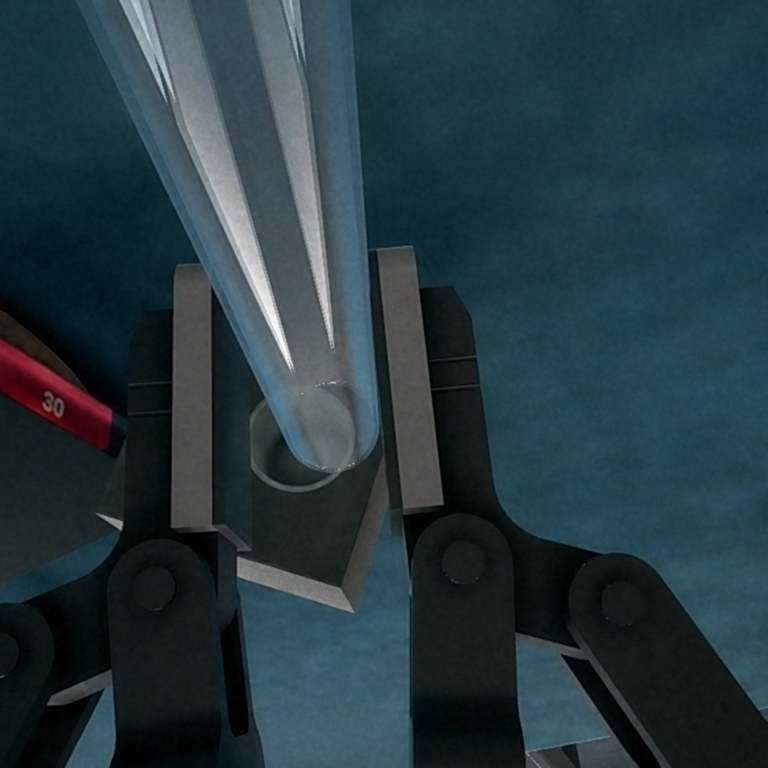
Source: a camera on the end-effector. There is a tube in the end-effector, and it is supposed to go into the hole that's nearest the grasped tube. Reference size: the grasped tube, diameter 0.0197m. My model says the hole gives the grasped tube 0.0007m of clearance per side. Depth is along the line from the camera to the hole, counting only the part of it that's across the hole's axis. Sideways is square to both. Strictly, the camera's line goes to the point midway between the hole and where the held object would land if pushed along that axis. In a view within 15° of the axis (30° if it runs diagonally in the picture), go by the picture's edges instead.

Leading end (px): (332, 426)
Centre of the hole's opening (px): (299, 437)
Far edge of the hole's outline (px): (284, 393)
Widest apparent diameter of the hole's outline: 101 px
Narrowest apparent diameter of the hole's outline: 94 px
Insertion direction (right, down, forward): [0.04, 0.36, 0.93]
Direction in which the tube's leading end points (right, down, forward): [0.01, 0.30, 0.95]
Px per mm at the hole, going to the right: 4.8
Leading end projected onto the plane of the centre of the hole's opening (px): (332, 429)
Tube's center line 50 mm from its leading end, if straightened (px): (302, 326)
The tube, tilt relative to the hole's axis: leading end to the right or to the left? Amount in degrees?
0°
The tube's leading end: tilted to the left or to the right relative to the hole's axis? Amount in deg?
0°
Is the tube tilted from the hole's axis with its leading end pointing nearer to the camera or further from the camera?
Further
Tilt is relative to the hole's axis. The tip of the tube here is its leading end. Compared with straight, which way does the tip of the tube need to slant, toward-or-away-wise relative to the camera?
Toward the camera
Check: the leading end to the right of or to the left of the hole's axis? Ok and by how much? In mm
Right, 7.2 mm
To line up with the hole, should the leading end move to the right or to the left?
Left
